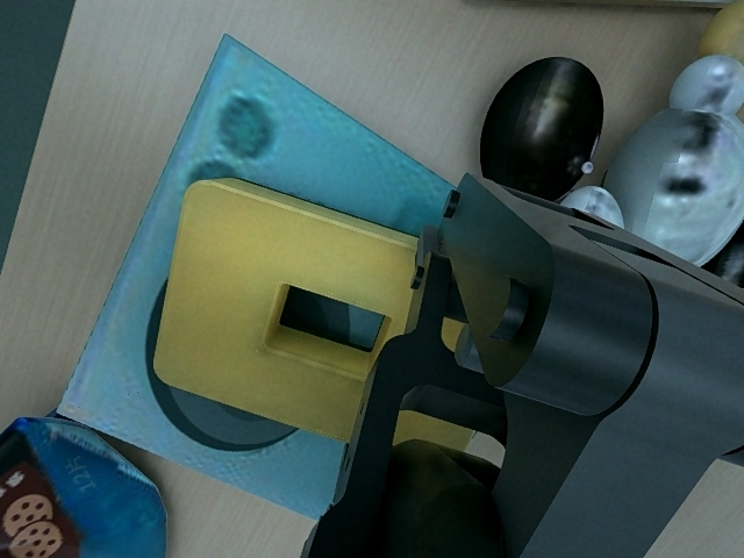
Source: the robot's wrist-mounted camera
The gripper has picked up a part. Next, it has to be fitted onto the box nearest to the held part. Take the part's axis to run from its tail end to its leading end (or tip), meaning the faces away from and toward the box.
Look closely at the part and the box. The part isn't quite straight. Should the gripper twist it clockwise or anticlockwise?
clockwise
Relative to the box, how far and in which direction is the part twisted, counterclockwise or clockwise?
It's twisted 12° counterclockwise.
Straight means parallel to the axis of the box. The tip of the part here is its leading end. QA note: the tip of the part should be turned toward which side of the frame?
Left
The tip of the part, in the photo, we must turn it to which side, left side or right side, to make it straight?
left
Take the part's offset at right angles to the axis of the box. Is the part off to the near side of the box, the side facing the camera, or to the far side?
near
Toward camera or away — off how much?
17.9 mm toward the camera.
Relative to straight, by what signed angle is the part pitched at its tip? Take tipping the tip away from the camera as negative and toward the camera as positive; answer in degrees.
-3°
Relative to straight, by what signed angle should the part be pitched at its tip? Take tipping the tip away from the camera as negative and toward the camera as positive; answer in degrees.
+3°
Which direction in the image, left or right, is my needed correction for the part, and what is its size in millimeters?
Left, 6.1 mm
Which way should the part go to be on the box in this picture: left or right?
left
